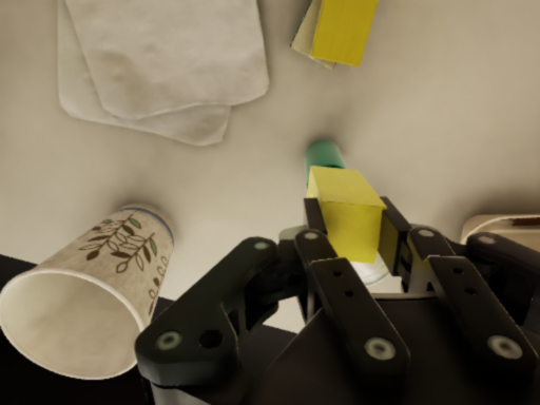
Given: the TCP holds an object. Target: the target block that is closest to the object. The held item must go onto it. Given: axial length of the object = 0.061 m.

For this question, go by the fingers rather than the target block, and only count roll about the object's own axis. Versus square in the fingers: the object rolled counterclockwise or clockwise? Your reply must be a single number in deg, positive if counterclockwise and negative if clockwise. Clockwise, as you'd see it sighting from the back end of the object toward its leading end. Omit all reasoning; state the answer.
-7

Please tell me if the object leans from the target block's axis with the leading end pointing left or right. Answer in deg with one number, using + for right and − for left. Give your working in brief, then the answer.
Leading end at [330, 190]
50 mm back along its center line: [345, 223]
If it were straight, that would be at [342, 231]
The difference has a component of 4.8 px right
At about 2.09 px/mm, that's 4.8 / 2.09 = 2.3 mm
Its back end leans asin(2.3 / 50) = 3° that way, so its leading end points left
Final answer: -3

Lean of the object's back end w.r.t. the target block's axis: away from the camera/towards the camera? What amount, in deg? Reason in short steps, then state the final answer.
Leading end at [330, 190]
50 mm back along its center line: [345, 223]
If it were straight, that would be at [342, 231]
The difference has a component of 6.0 px towards the camera
At about 1.78 px/mm, that's 6.0 / 1.78 = 3.4 mm
Its back end leans asin(3.4 / 50) = 4° that way, so its leading end points away from the camera
Final answer: 4° towards

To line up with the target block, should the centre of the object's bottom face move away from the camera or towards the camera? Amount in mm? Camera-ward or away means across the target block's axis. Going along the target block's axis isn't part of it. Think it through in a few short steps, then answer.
Leading end at [330, 190], target block at [329, 186]
Gap along the axis ≈ 2.6 mm
Pushed straight on, it lands at [330, 188]
Its miss has a component of 2.3 px away from the camera
Scale that way ≈ 1.46 px/mm
Offset = 2.3 / 1.46 = 1.6 mm
Final answer: 1.6 mm towards

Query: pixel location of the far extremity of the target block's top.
[335, 205]

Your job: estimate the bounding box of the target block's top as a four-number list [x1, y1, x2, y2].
[307, 165, 352, 206]

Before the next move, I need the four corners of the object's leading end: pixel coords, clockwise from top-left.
[310, 165], [358, 169], [349, 214], [304, 209]

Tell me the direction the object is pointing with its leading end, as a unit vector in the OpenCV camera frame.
[0.03, -0.36, 0.93]

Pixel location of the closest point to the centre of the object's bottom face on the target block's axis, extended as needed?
[330, 188]
